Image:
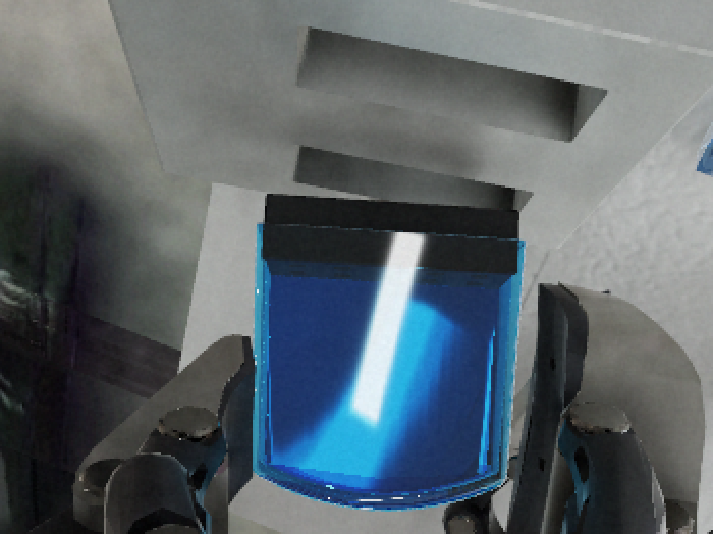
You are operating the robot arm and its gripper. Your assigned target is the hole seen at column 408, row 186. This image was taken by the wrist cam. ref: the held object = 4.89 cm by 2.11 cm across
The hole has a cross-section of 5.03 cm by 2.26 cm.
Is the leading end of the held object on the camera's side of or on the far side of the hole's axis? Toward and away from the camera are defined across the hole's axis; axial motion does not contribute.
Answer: camera's side
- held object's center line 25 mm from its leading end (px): [384, 340]
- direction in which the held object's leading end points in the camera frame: [0.05, -0.98, 0.19]
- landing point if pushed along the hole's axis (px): [402, 146]
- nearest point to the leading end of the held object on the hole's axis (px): [398, 244]
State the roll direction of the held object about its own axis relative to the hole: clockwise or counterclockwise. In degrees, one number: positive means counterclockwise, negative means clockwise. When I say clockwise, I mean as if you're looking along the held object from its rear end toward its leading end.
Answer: 2
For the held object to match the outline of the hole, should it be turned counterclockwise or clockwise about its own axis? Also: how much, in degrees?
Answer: 2° clockwise
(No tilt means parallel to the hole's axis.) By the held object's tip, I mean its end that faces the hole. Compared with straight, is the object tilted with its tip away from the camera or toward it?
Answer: It's tilted with its tip toward the camera.
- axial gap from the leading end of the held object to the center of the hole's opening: 13.2 mm
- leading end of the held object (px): [391, 210]
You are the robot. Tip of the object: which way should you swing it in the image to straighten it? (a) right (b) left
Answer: a
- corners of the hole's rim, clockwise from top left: [293, 143], [534, 192], [510, 225], [292, 181]
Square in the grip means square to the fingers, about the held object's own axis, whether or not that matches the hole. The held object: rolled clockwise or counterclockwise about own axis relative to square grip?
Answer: clockwise
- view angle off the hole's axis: 70°
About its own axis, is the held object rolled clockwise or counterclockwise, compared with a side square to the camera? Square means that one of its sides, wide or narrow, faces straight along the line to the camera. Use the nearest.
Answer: clockwise
